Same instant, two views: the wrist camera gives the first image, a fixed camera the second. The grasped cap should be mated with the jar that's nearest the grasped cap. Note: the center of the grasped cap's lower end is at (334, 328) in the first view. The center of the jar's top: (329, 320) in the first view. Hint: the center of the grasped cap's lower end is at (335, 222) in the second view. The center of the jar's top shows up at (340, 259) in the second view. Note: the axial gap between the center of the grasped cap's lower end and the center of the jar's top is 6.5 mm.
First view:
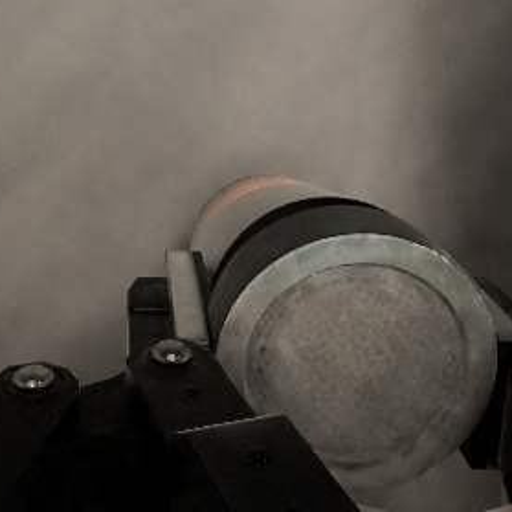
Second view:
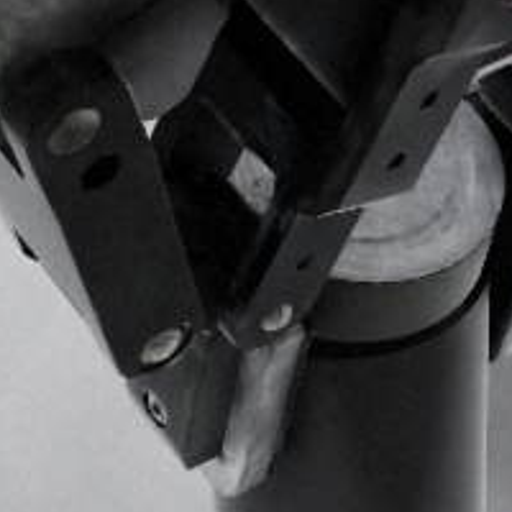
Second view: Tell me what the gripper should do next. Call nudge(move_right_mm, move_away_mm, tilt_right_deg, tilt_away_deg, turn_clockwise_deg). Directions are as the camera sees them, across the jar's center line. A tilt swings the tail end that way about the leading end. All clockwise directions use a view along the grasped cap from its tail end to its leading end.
nudge(0.4, 0.2, -11, 10, 0)
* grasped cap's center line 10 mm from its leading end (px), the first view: (351, 360)
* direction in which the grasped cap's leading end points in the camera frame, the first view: [-0.01, -0.22, 0.97]
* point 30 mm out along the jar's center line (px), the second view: (333, 76)
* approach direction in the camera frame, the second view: [0.04, 0.76, 0.65]
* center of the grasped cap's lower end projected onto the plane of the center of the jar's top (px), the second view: (337, 260)
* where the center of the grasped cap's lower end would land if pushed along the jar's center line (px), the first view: (326, 320)
